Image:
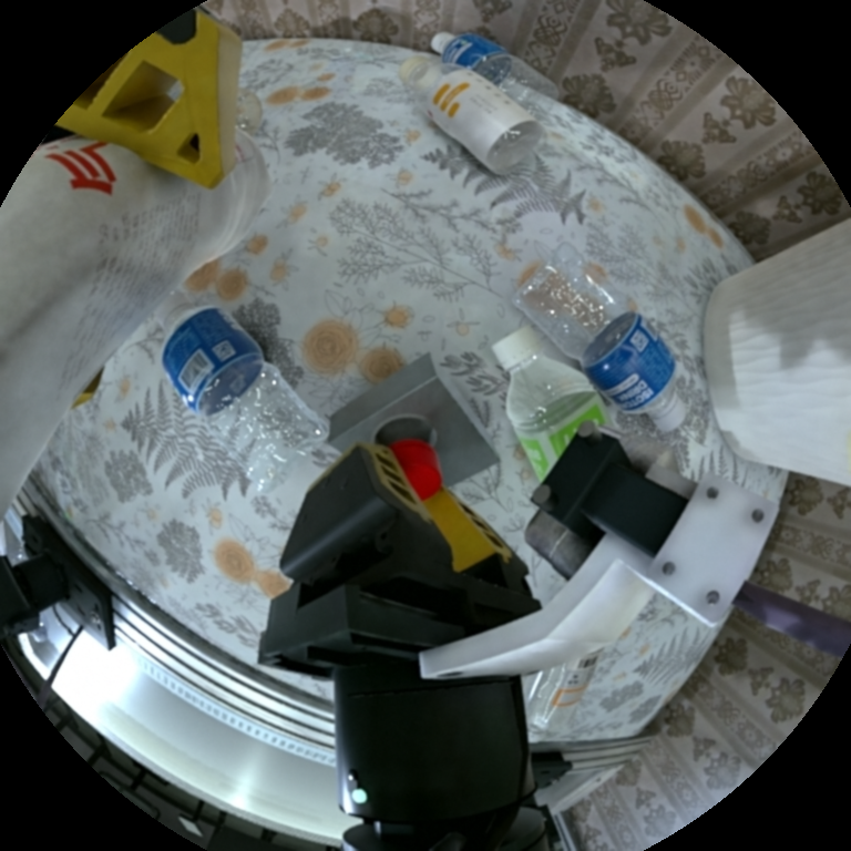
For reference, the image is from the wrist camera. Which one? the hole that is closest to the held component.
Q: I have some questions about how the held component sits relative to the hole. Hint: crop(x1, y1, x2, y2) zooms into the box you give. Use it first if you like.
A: crop(320, 400, 450, 530)
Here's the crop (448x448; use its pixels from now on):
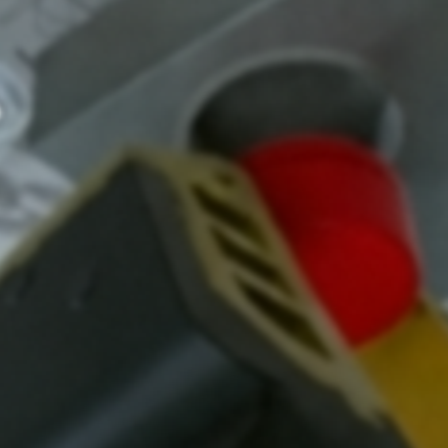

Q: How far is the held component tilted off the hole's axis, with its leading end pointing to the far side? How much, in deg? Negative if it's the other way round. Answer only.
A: +4

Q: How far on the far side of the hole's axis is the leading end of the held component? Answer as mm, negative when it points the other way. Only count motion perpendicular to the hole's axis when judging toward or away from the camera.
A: +6.2

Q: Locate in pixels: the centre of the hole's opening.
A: (295, 142)

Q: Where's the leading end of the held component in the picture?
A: (304, 212)

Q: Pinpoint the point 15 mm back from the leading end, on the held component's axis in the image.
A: (315, 288)

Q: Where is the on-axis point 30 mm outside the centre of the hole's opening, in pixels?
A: (319, 303)

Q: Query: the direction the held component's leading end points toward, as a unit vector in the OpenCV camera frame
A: [-0.14, -0.62, 0.77]

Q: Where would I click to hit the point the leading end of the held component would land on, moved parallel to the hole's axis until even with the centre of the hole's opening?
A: (298, 170)

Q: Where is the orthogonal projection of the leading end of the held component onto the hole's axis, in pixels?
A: (301, 183)

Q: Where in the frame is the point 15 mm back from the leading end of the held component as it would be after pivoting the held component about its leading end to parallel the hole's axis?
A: (316, 292)
